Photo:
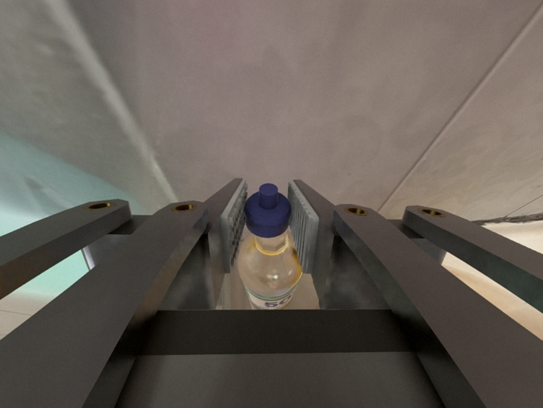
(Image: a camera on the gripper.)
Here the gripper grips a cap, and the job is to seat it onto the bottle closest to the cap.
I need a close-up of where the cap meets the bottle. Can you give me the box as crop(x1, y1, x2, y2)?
crop(210, 170, 310, 270)
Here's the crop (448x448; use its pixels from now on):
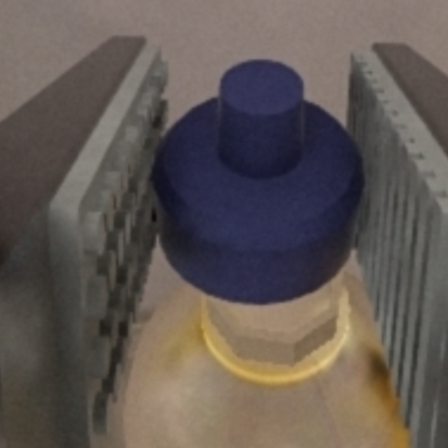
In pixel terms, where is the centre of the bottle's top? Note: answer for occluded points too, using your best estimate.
[276, 279]
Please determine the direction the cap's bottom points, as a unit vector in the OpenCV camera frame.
[-0.04, 0.70, 0.71]
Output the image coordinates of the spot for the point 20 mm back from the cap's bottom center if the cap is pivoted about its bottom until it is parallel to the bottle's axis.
[256, 110]
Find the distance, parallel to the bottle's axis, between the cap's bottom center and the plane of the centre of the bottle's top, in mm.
14.9 mm
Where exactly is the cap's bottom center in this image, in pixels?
[257, 220]
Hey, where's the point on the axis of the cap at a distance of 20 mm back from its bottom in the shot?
[261, 100]
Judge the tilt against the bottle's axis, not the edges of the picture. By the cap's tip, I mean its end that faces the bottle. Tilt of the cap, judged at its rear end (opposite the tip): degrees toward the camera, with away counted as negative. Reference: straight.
-4°
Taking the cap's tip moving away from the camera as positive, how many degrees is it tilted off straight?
-4°
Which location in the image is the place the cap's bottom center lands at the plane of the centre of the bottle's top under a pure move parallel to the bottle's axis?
[257, 282]
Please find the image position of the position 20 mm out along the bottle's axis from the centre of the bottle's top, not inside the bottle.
[278, 192]
